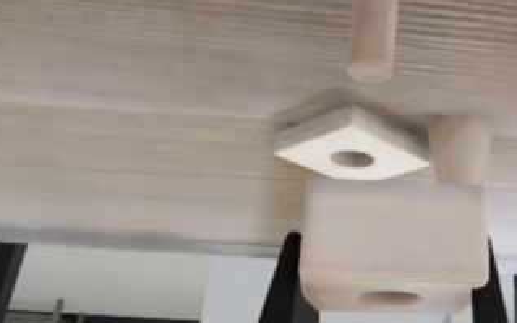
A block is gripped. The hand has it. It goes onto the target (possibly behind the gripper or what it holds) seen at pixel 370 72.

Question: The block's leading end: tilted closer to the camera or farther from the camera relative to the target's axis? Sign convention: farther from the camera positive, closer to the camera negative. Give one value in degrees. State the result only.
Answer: -1
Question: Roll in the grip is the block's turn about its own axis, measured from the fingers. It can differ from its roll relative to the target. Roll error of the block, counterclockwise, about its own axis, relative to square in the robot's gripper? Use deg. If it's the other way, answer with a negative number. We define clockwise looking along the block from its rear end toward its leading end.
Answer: -11
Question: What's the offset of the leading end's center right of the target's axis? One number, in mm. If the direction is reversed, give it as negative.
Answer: 6
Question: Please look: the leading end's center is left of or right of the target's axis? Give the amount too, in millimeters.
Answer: right, 6 mm
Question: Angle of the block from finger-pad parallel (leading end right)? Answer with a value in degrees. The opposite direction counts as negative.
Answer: -1
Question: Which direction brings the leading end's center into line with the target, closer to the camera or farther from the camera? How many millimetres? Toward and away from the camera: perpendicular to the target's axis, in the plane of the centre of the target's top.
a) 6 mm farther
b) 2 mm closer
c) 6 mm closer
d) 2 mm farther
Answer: c
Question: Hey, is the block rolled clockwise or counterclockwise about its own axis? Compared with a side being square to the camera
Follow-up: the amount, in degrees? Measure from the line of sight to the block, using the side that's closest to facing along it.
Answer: clockwise, 4°
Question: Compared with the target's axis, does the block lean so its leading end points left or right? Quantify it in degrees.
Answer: left, 2°
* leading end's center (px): (392, 208)
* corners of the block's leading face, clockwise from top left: (306, 176), (489, 184), (461, 233), (309, 227)
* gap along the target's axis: 24 mm
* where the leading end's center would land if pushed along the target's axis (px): (399, 90)
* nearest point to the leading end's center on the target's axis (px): (359, 194)
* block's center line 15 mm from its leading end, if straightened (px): (386, 293)
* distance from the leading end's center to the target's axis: 9 mm
